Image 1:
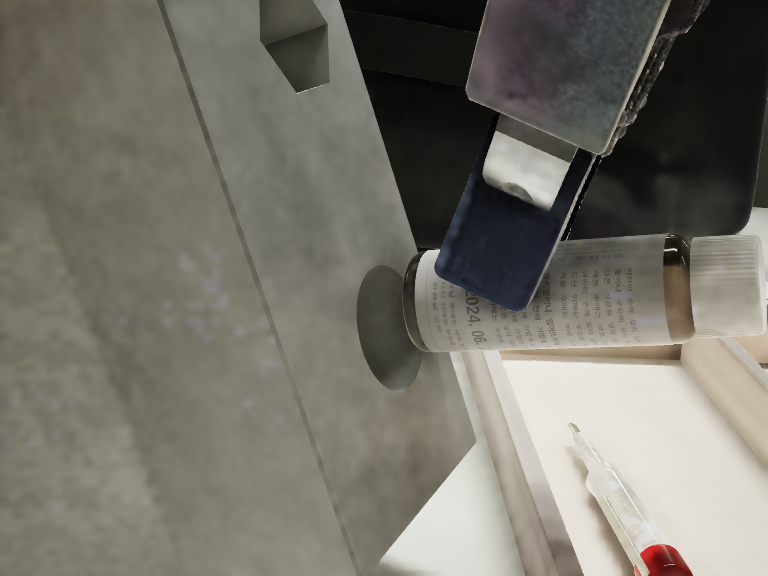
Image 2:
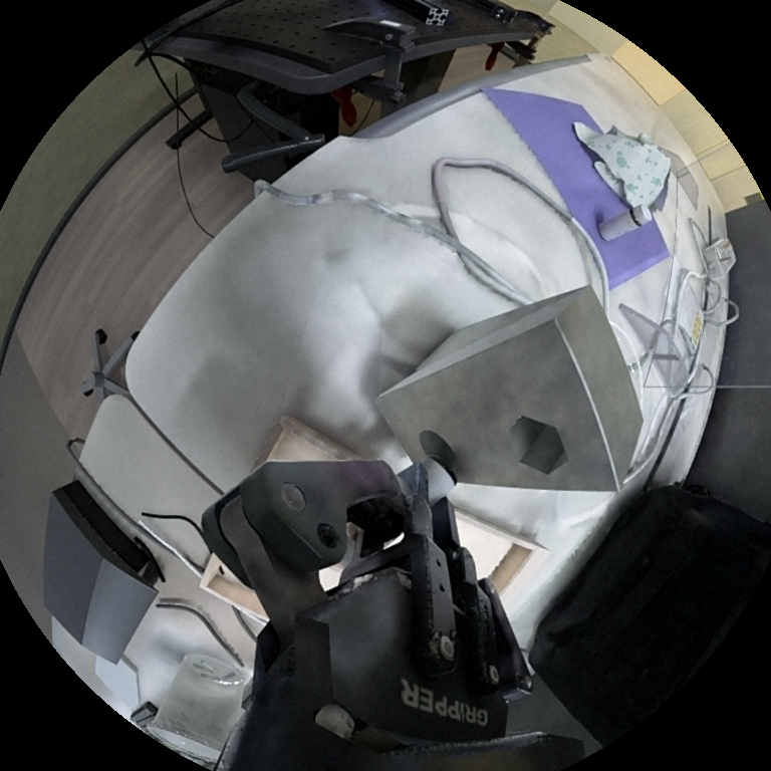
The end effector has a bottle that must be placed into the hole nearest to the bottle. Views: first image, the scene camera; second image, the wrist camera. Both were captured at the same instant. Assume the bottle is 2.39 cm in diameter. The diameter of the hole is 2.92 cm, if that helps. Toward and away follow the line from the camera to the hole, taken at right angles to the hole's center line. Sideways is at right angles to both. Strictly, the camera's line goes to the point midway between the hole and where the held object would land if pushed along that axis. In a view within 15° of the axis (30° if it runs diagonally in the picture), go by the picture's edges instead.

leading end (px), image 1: [418, 301]
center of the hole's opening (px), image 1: [391, 327]
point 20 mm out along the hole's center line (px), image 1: [468, 314]
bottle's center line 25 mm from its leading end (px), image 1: [521, 296]
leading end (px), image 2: [444, 468]
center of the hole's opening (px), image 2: [437, 451]
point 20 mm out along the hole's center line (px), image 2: [412, 472]
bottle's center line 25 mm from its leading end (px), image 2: [411, 497]
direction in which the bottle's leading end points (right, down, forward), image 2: [0.76, -0.57, 0.31]
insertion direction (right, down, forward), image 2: [0.76, -0.47, 0.45]
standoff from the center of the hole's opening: 3.3 mm
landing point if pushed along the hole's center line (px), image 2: [447, 465]
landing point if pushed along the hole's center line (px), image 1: [406, 304]

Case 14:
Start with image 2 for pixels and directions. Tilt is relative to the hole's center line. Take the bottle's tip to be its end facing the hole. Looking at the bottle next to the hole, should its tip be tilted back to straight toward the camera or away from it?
Its tip should be tilted back away from the camera.

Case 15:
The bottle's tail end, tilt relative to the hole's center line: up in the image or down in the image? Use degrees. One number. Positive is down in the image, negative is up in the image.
1
